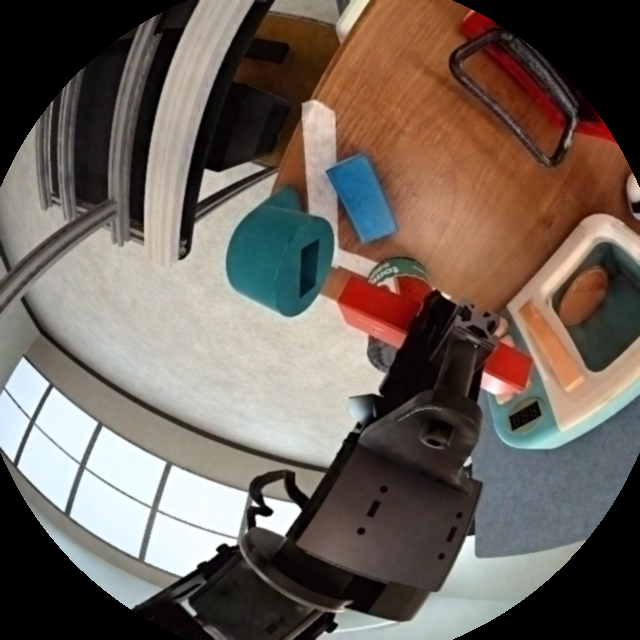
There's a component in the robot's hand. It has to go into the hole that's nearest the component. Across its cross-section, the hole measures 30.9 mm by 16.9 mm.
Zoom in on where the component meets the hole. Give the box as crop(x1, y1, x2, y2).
crop(230, 80, 600, 450)
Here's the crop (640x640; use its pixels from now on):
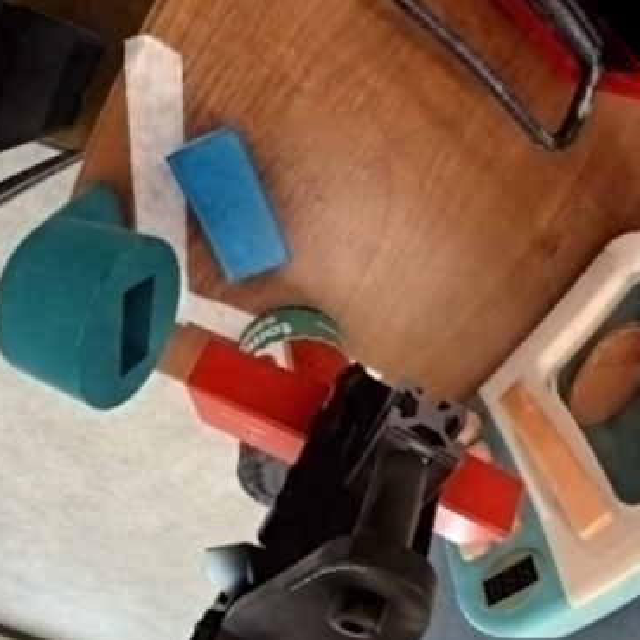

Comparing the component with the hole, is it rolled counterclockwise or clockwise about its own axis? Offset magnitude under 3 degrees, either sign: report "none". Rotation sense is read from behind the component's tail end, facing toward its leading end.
Counterclockwise

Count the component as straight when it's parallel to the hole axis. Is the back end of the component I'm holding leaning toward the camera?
Yes.

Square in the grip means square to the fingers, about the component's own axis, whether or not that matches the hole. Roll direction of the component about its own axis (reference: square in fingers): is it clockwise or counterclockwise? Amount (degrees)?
24 degrees counterclockwise

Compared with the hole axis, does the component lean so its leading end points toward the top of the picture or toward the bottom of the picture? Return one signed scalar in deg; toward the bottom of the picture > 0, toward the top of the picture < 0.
0

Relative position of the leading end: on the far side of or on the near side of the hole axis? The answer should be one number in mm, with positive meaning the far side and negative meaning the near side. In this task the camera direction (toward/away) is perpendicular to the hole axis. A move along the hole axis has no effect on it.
-6.4

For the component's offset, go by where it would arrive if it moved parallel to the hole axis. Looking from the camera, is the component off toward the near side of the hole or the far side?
Near side

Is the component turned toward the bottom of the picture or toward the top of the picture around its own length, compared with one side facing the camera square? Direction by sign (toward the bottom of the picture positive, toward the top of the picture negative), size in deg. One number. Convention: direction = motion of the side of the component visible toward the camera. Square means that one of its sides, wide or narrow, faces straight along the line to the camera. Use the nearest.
-18
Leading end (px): (204, 383)
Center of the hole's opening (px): (137, 327)
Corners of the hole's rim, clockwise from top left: (123, 292), (154, 274), (148, 355), (120, 378)
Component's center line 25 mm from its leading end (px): (288, 419)
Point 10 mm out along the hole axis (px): (164, 337)
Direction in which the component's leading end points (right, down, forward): [-0.84, -0.40, 0.37]
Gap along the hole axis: 28.9 mm
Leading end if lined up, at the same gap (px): (220, 359)
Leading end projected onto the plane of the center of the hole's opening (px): (118, 347)
